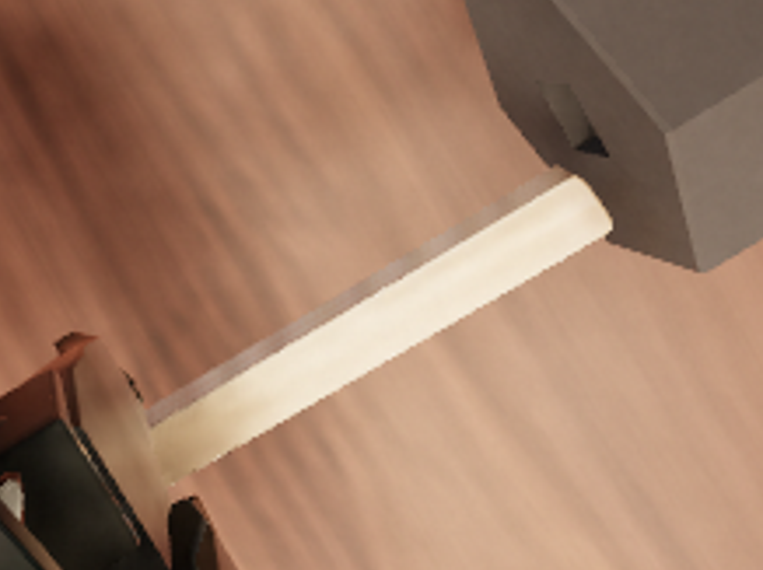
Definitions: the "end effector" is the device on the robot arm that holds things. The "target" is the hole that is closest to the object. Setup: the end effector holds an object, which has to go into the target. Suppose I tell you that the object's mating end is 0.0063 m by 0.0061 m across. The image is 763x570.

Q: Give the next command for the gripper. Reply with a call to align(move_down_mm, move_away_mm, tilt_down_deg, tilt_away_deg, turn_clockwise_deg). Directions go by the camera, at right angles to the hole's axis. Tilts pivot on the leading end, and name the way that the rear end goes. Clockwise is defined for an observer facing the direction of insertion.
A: align(-6.6, 0.3, 0, -6, 0)
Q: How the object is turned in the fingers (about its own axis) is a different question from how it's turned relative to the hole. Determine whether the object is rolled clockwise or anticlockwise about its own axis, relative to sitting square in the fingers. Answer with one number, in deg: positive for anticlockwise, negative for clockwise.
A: -1
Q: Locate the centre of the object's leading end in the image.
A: [589, 193]
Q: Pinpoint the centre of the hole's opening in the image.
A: [572, 118]
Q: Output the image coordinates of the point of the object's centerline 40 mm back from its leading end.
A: [214, 417]
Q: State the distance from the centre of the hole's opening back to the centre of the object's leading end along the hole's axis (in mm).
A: 2.8 mm
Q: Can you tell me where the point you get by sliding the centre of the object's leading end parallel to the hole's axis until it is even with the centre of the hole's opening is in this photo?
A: [615, 177]
